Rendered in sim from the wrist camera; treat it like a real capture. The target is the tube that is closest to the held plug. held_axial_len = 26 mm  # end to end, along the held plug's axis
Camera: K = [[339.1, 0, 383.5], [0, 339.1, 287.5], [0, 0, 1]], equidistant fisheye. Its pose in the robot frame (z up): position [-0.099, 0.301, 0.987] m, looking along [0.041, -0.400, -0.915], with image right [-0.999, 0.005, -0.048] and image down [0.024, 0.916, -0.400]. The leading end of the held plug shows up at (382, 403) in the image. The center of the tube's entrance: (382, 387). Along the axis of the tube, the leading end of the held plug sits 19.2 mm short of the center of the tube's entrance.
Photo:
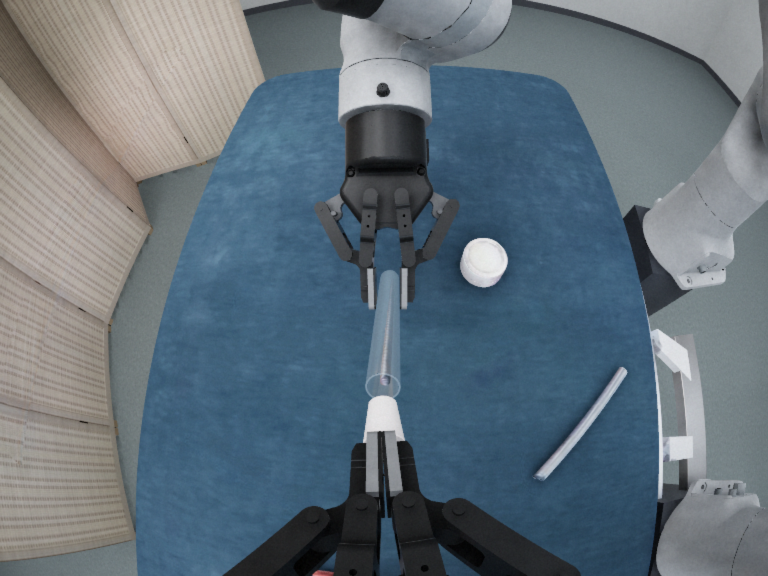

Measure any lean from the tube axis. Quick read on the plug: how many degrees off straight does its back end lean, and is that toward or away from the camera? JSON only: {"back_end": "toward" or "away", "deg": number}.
{"back_end": "away", "deg": 14}
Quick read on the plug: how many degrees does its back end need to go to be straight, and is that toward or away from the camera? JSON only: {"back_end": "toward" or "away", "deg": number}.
{"back_end": "toward", "deg": 14}
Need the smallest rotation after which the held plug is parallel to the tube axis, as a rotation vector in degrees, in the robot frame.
[15, 2, -2]
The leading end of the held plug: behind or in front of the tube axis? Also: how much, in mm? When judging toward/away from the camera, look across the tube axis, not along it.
4.1 mm in front
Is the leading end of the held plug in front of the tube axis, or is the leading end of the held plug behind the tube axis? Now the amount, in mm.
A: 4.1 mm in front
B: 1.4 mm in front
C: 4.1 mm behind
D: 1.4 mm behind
A
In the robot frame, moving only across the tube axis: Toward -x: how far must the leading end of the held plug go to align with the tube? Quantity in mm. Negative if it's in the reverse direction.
-0.6
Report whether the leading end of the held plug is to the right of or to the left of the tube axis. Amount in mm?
0.3 mm right
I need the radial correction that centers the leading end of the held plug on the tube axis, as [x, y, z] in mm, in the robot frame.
[0.6, 2.9, -2.8]
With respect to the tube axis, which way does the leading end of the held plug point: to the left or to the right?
left
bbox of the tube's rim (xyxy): [367, 375, 398, 399]
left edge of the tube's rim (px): (367, 386)
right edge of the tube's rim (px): (398, 388)
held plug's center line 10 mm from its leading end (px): (383, 418)
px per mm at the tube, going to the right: 1.7
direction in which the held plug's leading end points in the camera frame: [-0.03, -0.58, 0.82]
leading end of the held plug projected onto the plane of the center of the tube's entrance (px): (383, 382)
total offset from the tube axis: 4.1 mm
